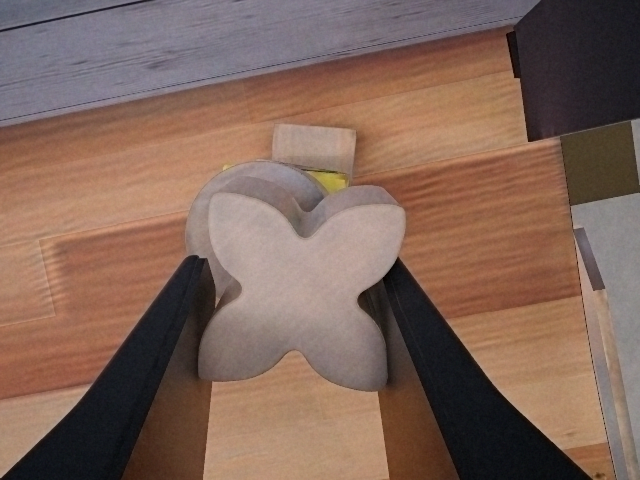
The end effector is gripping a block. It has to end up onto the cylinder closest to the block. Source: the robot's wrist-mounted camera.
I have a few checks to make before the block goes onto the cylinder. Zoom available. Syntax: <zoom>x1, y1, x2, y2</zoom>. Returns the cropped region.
<zoom>70, 90, 460, 480</zoom>
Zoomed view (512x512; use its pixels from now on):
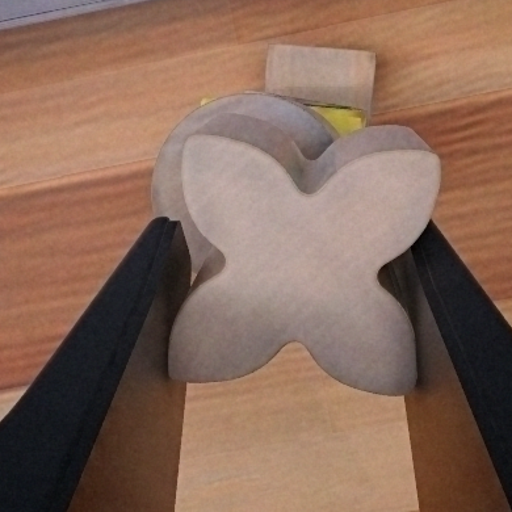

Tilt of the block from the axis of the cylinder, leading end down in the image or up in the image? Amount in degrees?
Up, 5 degrees

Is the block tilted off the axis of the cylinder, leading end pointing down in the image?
No

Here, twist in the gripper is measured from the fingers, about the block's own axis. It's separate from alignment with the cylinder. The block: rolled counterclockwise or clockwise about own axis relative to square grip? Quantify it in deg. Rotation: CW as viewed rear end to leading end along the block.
Clockwise, 5 degrees

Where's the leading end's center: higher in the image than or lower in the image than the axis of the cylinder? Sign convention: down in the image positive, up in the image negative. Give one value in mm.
2

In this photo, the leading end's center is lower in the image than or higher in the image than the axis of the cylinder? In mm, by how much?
Lower, 2 mm

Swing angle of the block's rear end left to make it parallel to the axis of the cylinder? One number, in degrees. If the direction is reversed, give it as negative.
3

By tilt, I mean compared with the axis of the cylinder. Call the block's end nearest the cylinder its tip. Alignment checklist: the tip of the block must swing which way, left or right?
right
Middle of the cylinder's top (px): (249, 193)
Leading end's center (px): (305, 219)
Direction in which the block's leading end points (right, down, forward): [-0.01, -0.17, 0.99]

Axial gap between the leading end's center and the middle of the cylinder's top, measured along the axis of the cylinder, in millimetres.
Unclear when looking along the axis: probably 14 to 28 mm. A look from the side would settle it.
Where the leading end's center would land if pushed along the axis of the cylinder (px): (315, 204)
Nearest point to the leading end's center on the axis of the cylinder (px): (228, 206)
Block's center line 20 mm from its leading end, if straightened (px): (291, 240)
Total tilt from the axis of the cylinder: 6 degrees
